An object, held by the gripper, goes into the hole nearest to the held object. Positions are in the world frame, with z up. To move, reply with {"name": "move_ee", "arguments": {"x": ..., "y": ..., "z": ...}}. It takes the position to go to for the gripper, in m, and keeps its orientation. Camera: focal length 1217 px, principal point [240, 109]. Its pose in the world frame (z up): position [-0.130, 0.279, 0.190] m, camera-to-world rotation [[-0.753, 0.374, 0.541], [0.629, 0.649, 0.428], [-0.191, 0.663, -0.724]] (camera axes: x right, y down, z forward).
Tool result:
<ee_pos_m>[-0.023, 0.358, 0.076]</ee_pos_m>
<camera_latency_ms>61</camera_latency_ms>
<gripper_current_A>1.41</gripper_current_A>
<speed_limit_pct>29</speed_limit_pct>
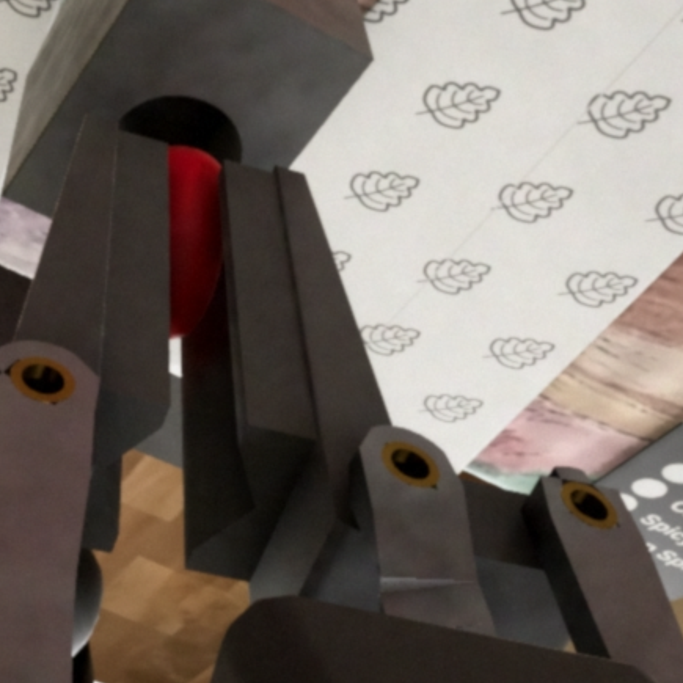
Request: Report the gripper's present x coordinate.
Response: -0.023
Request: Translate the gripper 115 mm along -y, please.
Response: {"name": "move_ee", "arguments": {"x": -0.023, "y": 0.243, "z": 0.076}}
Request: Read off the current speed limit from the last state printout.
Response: 29%
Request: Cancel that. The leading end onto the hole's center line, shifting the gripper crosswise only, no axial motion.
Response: {"name": "move_ee", "arguments": {"x": -0.022, "y": 0.358, "z": 0.076}}
